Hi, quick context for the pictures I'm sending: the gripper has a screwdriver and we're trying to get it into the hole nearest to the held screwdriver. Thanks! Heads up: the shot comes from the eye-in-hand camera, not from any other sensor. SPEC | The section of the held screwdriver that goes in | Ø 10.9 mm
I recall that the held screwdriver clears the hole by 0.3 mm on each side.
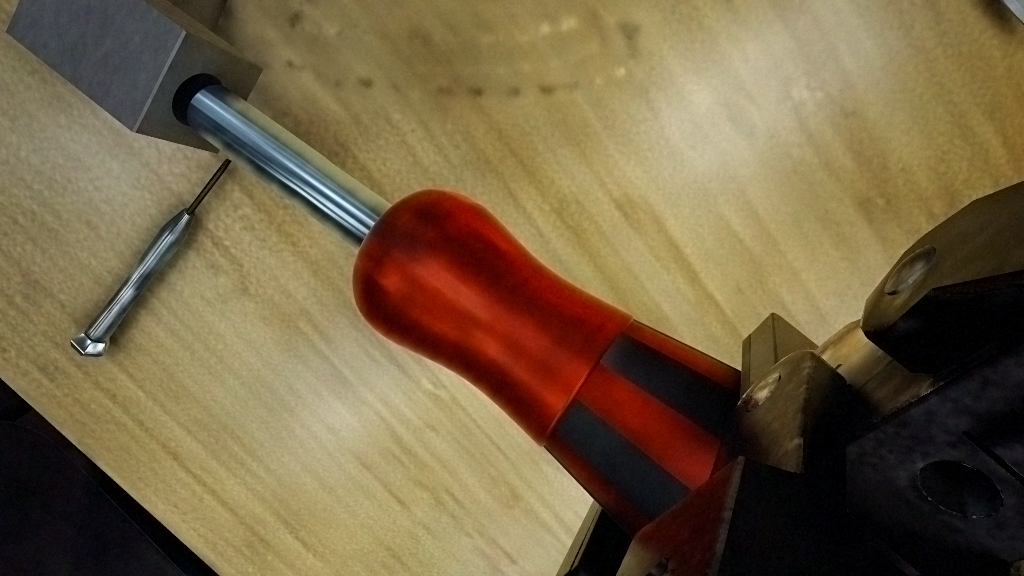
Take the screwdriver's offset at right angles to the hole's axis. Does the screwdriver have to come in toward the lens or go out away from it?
in
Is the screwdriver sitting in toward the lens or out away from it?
out
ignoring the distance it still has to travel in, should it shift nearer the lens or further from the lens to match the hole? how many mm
nearer the lens, 2 mm
